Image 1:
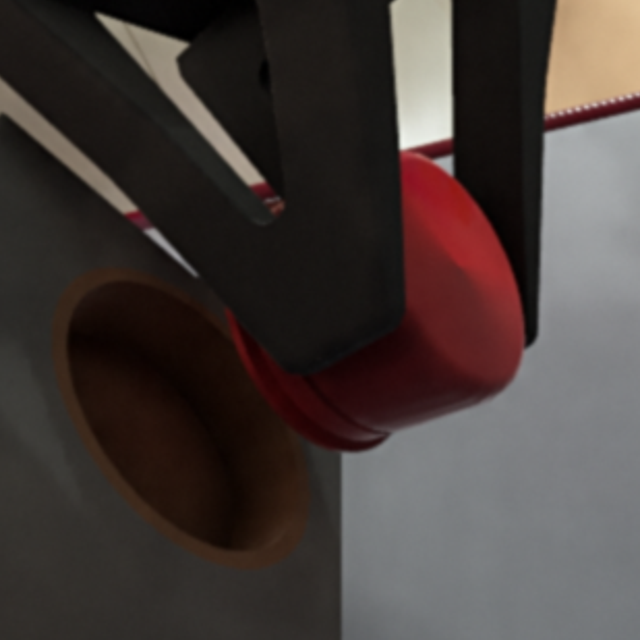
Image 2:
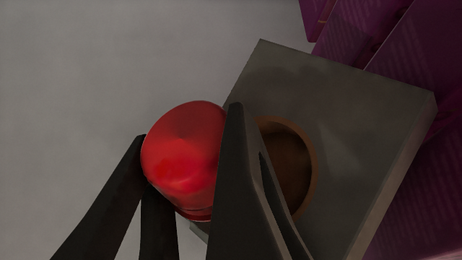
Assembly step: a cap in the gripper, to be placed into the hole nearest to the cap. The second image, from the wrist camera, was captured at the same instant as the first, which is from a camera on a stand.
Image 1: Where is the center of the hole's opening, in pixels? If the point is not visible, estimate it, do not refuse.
[190, 407]

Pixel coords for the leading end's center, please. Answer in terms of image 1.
[313, 326]

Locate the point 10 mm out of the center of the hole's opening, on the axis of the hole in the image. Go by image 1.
[246, 365]

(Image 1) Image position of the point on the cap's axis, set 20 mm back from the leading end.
[451, 264]

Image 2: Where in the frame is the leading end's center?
[214, 174]

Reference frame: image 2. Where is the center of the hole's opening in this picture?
[257, 173]

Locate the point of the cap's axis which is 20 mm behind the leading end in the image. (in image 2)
[182, 140]

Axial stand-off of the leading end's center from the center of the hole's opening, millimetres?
16.4 mm

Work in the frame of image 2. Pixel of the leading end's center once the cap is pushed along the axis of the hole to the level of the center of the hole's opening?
[238, 185]

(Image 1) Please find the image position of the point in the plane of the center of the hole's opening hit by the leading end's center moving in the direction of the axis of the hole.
[222, 394]

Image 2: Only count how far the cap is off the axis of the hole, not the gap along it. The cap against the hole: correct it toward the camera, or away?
toward the camera

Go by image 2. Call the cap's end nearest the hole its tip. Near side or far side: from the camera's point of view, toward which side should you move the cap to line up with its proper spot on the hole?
Near side

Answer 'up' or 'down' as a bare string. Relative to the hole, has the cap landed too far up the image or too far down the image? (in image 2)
down

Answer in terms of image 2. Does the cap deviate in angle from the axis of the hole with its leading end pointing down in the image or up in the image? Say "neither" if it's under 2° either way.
Down
